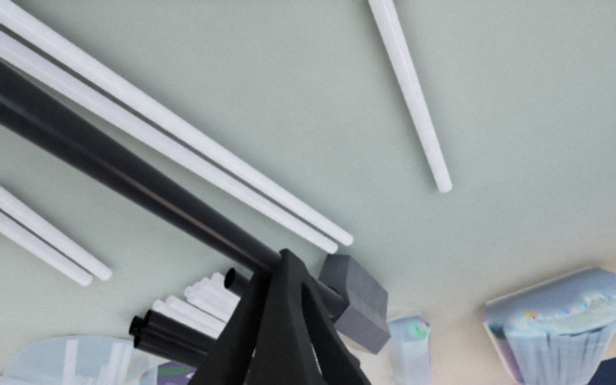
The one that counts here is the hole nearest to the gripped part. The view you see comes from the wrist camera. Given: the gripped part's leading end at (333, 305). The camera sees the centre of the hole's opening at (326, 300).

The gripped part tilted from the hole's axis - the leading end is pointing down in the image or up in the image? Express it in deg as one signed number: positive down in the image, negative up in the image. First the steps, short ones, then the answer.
Leading end at (333, 305)
50 mm back along its center line: (275, 268)
If it were straight, that would be at (277, 265)
The difference has a component of 3.7 px down in the image
At about 2.56 px/mm, that's 3.7 / 2.56 = 1.4 mm
Its rear end leans asin(1.4 / 50) = 2° that way, so its leading end points up in the image
Final answer: -2
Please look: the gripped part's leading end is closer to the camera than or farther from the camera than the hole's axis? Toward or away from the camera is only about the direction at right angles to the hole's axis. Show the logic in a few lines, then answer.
Leading end at (333, 305), hole at (326, 300)
Gap along the axis ≈ 1.2 mm
Pushed straight in, it lands at (335, 306)
Its miss has a component of 10.5 px closer to the camera
Scale that way ≈ 1.71 px/mm
Offset = 10.5 / 1.71 = 6.1 mm
Final answer: closer
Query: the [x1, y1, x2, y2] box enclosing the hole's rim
[312, 285, 340, 316]
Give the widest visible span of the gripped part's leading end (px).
23
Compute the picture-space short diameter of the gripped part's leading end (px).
19
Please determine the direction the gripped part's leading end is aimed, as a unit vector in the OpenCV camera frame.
[0.51, 0.51, 0.69]
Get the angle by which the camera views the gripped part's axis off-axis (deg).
32
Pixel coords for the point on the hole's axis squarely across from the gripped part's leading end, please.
(325, 300)
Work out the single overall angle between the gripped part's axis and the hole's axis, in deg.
2
